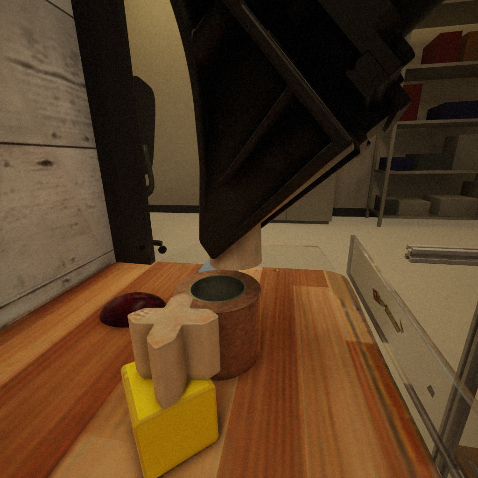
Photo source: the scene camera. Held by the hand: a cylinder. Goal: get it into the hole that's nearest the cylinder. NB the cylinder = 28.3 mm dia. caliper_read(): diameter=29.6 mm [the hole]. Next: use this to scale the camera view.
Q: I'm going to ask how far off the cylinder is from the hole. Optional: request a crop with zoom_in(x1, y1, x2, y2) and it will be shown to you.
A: zoom_in(130, 210, 300, 380)
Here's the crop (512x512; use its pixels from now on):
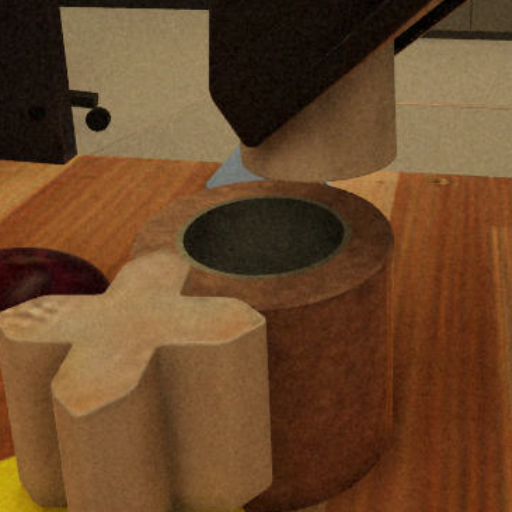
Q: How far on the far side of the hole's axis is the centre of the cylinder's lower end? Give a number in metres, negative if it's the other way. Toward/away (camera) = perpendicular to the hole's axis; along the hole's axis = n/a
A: 0.001
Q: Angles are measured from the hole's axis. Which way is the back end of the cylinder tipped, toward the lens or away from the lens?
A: Away from the lens
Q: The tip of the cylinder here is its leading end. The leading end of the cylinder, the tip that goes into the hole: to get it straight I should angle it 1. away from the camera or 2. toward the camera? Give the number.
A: 1
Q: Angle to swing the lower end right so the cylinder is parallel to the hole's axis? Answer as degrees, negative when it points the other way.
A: -2
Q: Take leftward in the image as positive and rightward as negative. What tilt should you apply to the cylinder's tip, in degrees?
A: 2°
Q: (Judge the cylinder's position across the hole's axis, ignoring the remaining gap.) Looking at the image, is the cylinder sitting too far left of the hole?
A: No
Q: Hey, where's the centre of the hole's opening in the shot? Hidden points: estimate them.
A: (264, 232)
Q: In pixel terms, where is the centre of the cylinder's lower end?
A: (319, 157)
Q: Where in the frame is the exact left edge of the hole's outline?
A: (183, 235)
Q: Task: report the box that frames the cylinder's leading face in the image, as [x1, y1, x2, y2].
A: [241, 135, 396, 183]
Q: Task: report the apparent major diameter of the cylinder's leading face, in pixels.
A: 155
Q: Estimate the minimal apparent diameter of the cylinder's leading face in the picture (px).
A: 48
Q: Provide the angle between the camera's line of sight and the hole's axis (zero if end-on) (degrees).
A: 62
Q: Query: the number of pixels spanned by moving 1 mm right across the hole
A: 5.4
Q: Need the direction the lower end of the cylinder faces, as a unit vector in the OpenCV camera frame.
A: [0.05, 0.98, 0.22]
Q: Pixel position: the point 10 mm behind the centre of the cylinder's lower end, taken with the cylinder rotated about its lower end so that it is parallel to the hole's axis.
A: (318, 105)
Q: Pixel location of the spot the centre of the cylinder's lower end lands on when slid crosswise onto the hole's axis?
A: (260, 161)
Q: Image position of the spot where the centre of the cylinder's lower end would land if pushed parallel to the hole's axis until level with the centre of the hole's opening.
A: (320, 227)
